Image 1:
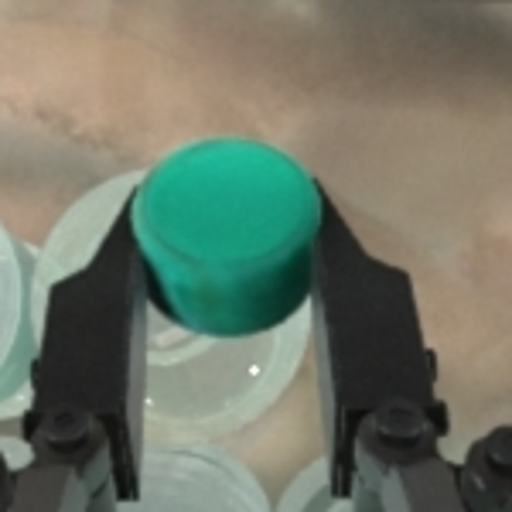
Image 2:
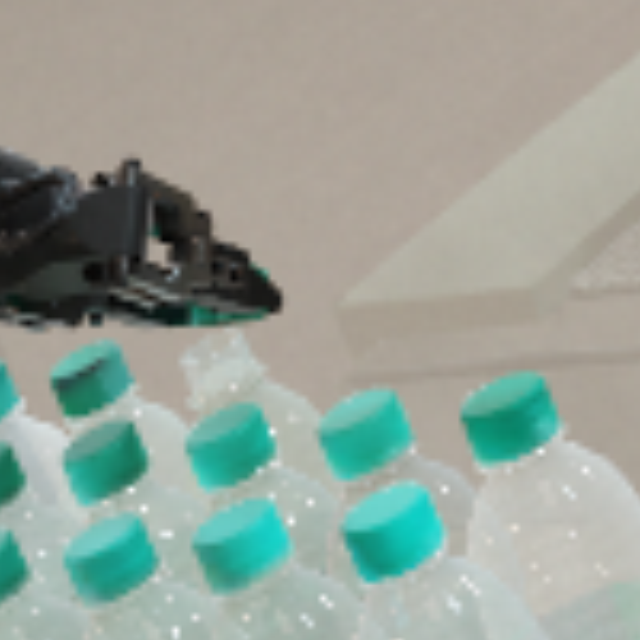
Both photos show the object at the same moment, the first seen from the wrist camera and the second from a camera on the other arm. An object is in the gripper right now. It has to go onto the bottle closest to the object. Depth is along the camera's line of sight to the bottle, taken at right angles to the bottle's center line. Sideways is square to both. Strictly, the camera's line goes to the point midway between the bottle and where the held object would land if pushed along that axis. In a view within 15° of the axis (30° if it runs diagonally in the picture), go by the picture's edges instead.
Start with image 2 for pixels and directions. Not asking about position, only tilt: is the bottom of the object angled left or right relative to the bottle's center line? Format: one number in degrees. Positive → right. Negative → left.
-19.6

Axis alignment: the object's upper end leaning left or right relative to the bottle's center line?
right

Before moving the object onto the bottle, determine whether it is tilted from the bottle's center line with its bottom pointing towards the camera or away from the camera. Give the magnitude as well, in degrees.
23.9° towards

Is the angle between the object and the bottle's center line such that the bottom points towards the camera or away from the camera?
towards
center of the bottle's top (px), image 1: [153, 273]
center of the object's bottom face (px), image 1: [227, 265]
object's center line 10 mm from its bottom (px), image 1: [226, 229]
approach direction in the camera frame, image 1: [0.10, 0.14, 0.99]
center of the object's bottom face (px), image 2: [229, 320]
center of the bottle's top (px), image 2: [211, 345]
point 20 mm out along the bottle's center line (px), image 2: [192, 297]
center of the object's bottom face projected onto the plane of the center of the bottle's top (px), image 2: [237, 341]
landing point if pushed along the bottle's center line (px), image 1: [227, 271]
